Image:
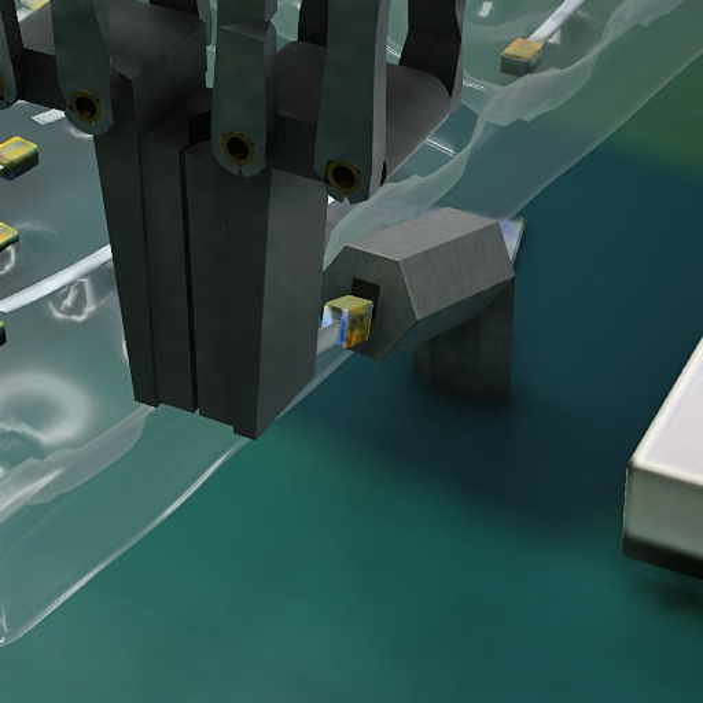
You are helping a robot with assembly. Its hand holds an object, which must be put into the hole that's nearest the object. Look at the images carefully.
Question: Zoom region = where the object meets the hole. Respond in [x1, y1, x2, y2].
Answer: [260, 250, 400, 390]
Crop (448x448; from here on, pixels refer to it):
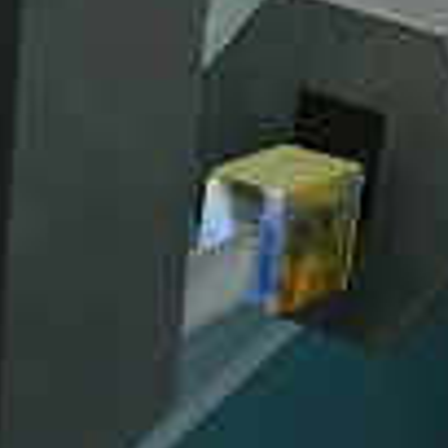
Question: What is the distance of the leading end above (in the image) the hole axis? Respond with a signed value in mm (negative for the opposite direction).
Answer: -2.4
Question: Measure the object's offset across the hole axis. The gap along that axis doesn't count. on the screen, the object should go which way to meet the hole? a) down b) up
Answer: b
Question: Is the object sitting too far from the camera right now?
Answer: Yes
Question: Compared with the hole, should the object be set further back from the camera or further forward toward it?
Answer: Further forward
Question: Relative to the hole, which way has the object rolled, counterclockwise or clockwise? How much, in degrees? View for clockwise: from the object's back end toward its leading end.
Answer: counterclockwise, 2°
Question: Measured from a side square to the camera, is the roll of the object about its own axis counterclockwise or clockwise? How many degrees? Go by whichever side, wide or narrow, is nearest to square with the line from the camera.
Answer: clockwise, 32°
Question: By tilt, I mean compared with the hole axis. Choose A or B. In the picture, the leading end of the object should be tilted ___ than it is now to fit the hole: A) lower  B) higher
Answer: B
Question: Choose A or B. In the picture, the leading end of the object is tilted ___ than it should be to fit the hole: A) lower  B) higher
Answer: A
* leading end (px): (319, 215)
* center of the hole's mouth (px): (331, 169)
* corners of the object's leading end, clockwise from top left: (291, 141), (367, 162), (347, 289), (271, 268)
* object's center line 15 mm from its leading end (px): (213, 253)
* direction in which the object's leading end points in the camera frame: [0.44, -0.17, 0.88]
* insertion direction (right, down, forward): [0.45, -0.21, 0.87]
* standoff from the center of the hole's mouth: 2.1 mm
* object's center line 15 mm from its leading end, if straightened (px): (211, 261)
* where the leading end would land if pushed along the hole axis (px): (334, 209)
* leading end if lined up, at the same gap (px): (317, 175)
